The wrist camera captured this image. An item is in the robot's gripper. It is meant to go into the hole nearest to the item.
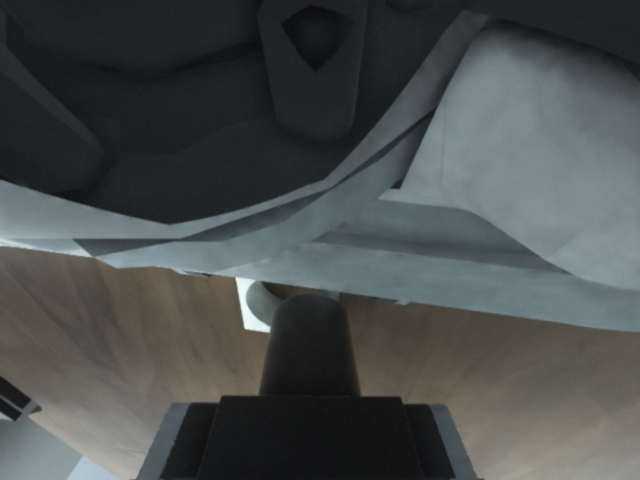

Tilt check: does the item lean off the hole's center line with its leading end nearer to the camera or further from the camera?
Further
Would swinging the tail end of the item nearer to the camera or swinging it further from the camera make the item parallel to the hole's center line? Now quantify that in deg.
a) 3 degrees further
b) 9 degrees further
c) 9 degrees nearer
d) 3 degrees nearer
b
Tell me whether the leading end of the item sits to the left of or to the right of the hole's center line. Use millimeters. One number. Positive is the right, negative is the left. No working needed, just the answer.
12.6
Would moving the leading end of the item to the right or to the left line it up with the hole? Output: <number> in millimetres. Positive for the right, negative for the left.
-12.6
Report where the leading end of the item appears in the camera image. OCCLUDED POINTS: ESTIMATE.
(310, 323)
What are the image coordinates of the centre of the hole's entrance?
(287, 306)
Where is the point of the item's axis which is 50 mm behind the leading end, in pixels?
(309, 448)
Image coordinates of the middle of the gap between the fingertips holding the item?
(310, 409)
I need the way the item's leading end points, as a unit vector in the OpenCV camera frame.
[-0.02, -0.49, 0.87]
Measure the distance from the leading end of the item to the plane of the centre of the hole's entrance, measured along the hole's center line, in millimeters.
6.3 mm
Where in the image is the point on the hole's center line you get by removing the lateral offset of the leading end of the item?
(284, 317)
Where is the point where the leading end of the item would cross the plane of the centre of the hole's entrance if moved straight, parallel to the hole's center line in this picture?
(313, 312)
